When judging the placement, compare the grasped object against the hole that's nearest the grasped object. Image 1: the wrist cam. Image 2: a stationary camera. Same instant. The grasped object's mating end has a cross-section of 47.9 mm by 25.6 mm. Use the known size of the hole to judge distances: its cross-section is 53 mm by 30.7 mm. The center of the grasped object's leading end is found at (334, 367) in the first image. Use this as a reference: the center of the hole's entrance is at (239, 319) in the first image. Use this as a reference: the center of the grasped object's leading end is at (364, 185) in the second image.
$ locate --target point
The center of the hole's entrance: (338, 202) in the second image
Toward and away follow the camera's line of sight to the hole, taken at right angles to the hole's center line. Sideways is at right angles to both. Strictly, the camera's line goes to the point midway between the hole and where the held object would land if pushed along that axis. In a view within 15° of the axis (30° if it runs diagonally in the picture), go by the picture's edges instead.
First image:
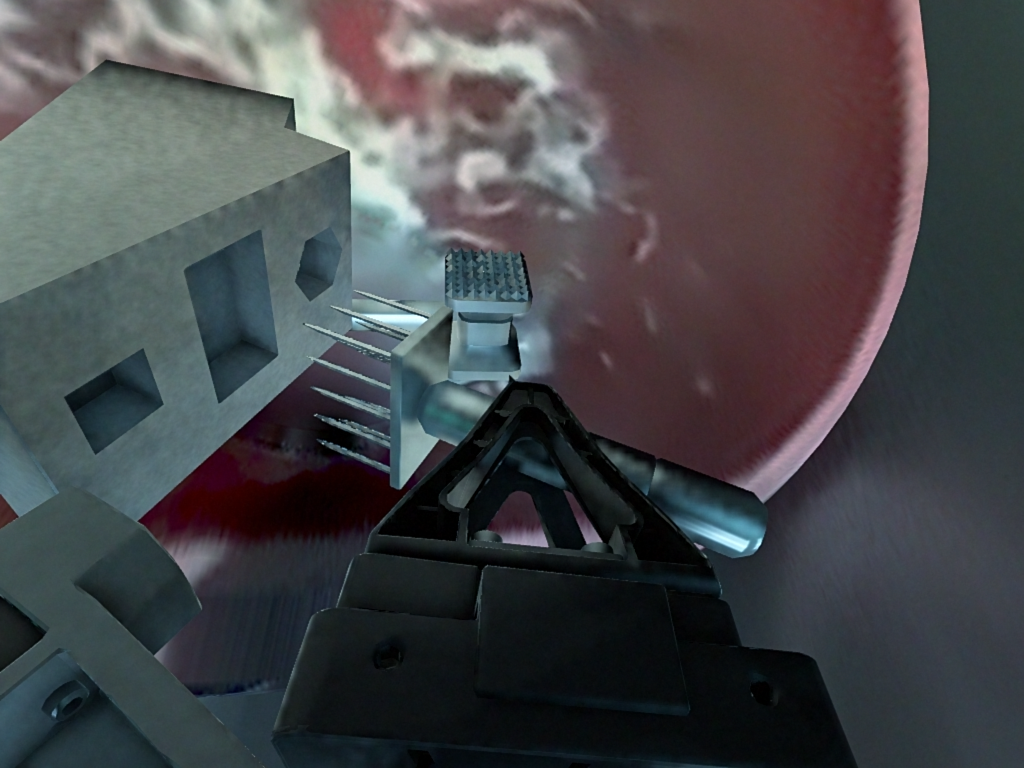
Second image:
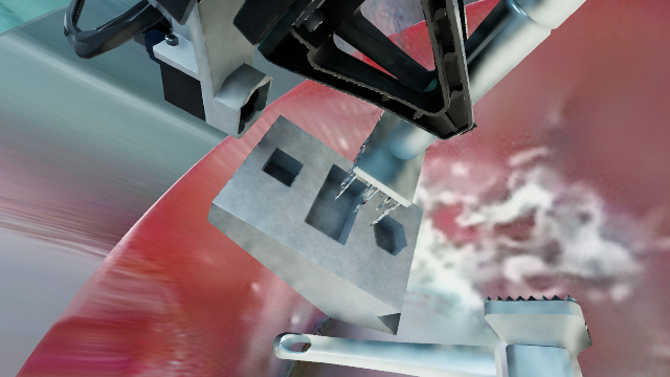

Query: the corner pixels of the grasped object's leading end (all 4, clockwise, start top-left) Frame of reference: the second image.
(359, 150), (391, 171), (370, 226), (331, 201)

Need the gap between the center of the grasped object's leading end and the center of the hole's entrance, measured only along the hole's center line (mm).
35.0 mm

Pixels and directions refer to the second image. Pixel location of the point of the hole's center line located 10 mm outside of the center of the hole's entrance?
(345, 196)

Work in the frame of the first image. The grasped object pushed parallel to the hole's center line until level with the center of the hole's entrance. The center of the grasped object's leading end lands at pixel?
(243, 330)

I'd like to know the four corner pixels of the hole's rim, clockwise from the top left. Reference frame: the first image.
(183, 269), (261, 228), (278, 355), (218, 404)

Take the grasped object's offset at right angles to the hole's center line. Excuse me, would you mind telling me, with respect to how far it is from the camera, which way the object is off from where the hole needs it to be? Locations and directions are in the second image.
Too near the camera

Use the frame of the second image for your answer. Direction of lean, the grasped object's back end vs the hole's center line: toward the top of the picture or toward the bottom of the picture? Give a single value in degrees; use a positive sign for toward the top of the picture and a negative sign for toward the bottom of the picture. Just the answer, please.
4

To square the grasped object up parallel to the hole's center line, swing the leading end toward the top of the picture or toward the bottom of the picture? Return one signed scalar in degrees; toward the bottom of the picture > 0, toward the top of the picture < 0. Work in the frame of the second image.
-4

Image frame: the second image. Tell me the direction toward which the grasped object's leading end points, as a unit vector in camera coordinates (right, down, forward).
[-0.42, 0.51, 0.75]

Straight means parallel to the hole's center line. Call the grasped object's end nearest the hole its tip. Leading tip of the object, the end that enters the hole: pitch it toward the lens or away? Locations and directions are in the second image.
Away

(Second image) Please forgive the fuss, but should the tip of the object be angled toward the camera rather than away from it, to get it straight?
No

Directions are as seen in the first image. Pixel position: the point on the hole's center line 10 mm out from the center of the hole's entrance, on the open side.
(265, 330)

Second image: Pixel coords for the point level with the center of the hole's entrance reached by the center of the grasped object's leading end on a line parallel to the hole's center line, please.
(337, 208)

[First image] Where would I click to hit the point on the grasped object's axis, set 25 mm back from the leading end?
(401, 393)

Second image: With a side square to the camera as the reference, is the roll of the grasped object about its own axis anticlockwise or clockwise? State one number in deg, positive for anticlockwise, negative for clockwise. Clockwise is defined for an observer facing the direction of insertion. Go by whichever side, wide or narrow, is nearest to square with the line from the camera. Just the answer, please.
14

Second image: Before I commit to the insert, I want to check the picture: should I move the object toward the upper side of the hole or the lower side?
Move it toward the upper side in the picture.

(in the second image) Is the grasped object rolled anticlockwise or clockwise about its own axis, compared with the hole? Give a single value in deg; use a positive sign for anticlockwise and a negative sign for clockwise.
-3

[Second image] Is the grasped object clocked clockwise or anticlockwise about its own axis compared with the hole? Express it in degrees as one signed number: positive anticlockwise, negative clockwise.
-3

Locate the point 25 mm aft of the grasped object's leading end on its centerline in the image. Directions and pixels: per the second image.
(388, 160)

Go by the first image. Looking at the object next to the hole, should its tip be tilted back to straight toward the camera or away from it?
Its tip should be tilted back toward the camera.
